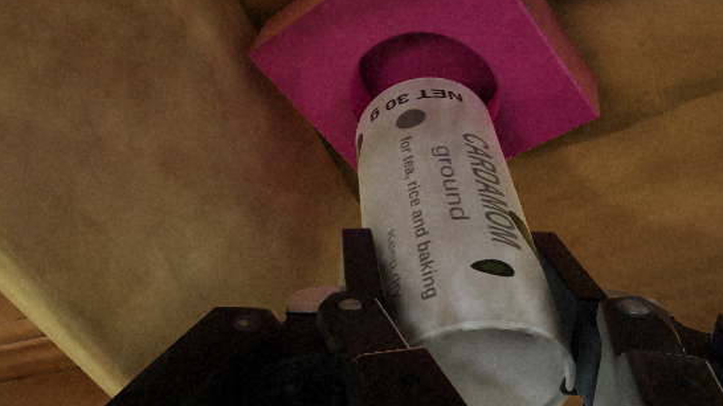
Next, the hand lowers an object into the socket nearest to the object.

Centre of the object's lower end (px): (422, 134)
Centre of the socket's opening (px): (422, 99)
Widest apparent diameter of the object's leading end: 136 px
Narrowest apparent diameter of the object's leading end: 110 px
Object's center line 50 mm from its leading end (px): (447, 252)
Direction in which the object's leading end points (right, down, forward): [-0.02, -0.65, 0.76]
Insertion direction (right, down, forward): [0.21, -0.68, 0.71]

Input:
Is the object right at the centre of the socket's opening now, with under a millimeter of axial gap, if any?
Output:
No

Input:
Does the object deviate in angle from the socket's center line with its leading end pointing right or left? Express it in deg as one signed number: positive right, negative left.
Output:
-13

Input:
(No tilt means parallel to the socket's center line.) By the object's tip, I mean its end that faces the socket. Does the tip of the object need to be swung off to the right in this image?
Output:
Yes.

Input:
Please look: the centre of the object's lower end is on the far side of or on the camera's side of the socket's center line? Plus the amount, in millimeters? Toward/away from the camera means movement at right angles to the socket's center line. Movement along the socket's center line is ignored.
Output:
Far side, 5.6 mm

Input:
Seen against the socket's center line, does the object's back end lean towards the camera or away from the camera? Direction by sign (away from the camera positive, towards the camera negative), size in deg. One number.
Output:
-5

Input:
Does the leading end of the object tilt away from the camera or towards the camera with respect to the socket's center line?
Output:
Away
